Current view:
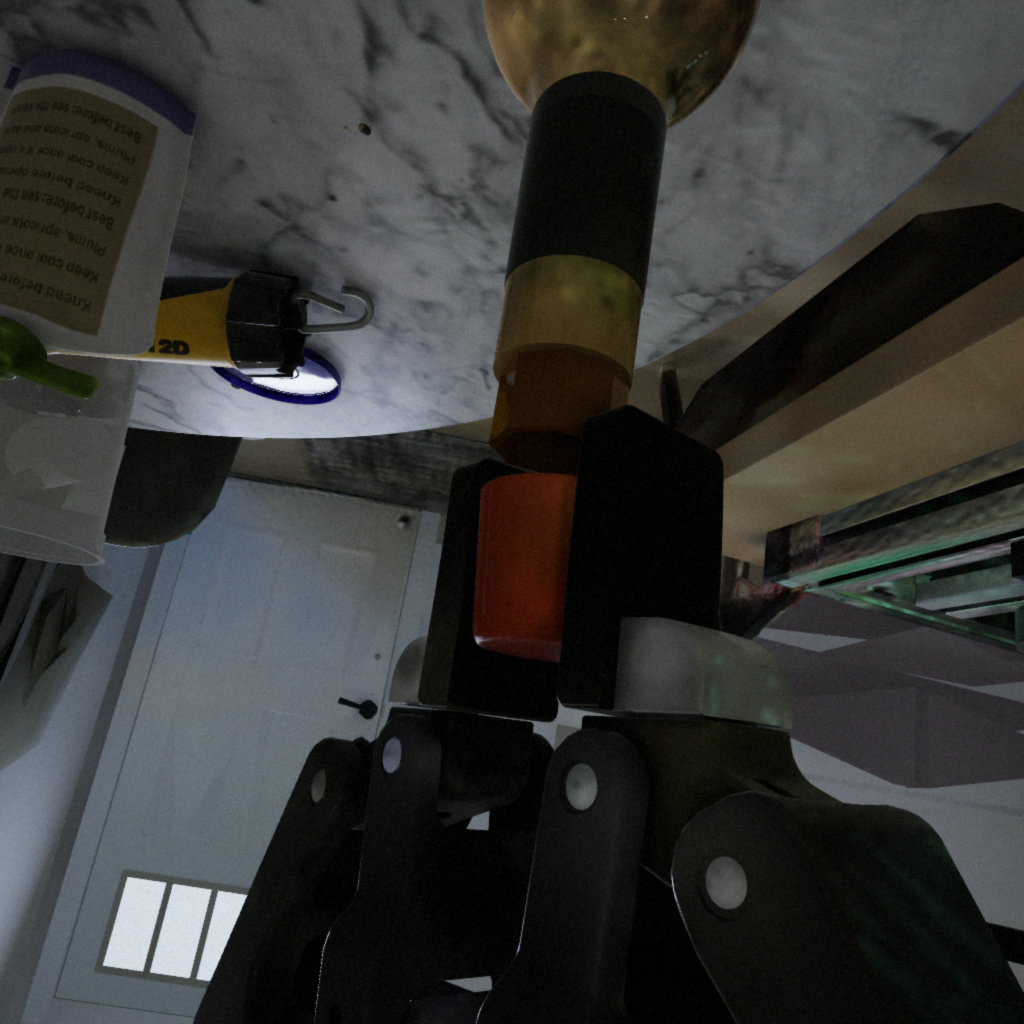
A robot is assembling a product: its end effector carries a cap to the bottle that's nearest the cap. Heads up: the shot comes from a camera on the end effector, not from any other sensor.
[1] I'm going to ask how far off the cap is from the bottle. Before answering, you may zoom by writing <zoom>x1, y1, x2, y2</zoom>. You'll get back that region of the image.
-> <zoom>370, 300, 780, 710</zoom>
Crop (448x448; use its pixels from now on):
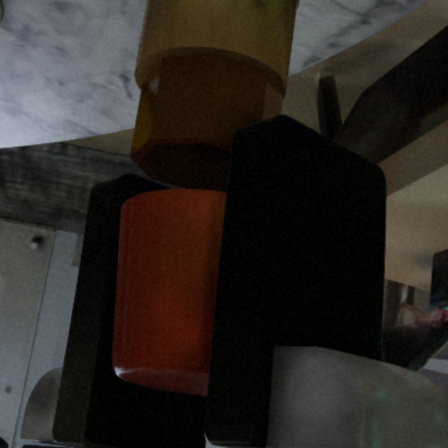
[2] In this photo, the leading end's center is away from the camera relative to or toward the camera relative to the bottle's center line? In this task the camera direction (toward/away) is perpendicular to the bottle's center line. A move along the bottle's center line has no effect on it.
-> away
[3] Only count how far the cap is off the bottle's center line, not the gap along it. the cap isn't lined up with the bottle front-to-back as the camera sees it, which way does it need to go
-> forward, toward the camera
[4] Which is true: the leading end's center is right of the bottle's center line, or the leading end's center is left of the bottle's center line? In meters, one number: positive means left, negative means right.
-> -0.002
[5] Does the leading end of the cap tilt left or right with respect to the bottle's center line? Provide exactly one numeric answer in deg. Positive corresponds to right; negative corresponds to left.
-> -1
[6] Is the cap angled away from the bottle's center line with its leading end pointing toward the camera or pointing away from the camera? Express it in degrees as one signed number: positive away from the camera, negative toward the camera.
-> -1
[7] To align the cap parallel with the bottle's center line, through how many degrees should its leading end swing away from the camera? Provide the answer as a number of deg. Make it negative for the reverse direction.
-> +1
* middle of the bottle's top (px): [202, 167]
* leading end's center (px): [211, 219]
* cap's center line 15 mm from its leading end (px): [197, 333]
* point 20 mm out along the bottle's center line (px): [180, 315]
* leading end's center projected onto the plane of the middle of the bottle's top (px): [217, 171]
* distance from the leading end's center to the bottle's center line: 0.002 m
